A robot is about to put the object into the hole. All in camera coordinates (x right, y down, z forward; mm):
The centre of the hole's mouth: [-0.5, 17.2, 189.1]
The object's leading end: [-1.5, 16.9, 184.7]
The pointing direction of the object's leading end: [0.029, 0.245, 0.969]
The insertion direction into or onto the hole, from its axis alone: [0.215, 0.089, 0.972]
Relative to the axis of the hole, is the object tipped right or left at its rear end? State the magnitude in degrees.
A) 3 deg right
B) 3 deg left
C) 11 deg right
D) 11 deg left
C

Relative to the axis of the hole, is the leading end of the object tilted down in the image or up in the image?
Down

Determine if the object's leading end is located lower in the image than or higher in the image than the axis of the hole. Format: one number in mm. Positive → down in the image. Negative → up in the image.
0.1
